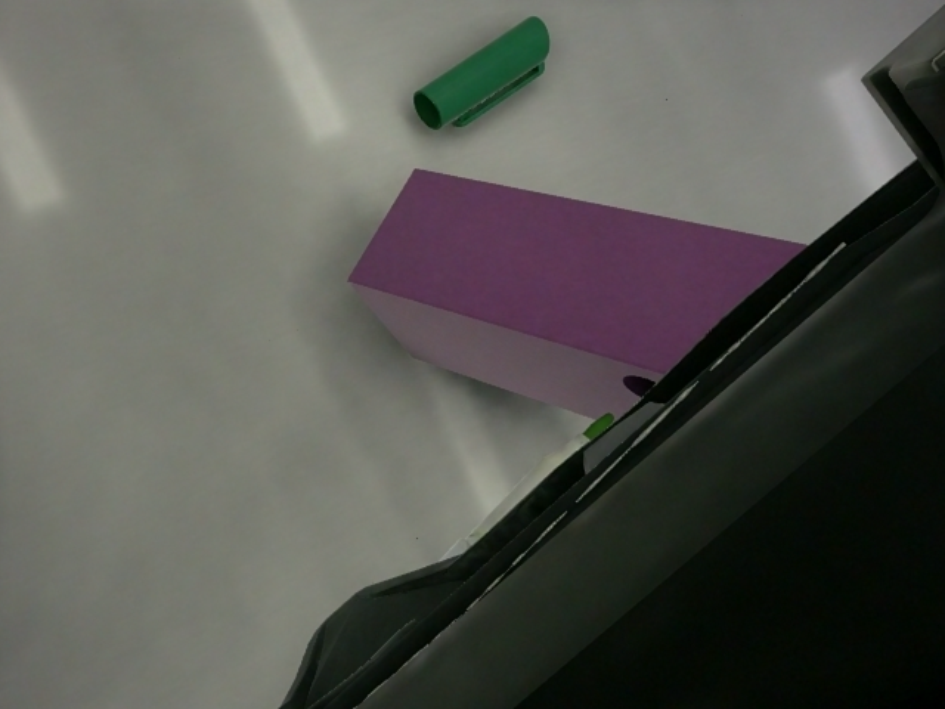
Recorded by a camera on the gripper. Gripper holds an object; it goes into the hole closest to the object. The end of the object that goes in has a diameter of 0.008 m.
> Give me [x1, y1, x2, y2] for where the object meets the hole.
[540, 320, 700, 480]
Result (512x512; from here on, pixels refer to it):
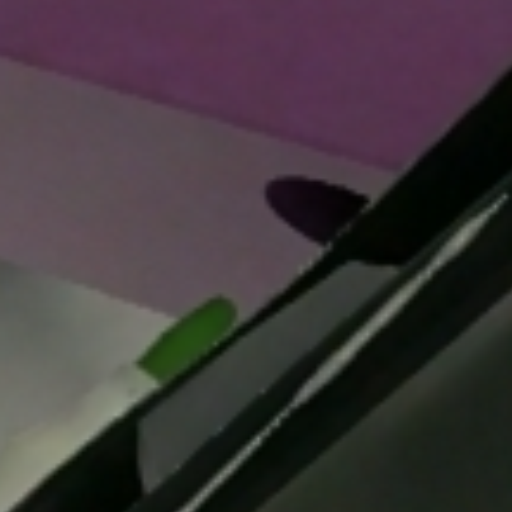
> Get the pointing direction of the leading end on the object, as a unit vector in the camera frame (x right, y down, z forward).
[0.69, -0.69, 0.24]
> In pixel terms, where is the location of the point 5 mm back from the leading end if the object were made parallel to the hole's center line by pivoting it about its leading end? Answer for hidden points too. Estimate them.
(196, 375)
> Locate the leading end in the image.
(230, 301)
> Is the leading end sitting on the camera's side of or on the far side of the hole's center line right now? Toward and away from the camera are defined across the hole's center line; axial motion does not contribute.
Far side
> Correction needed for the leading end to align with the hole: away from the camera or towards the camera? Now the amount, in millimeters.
4.2 mm towards
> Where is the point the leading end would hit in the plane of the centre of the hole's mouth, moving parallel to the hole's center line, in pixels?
(269, 216)
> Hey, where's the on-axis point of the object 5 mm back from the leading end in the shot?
(174, 361)
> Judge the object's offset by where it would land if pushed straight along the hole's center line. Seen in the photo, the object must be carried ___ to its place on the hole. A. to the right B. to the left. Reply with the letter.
A
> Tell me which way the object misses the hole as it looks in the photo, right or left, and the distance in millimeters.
Left, 4.3 millimeters
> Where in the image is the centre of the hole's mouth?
(349, 224)
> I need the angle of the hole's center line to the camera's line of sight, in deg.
70
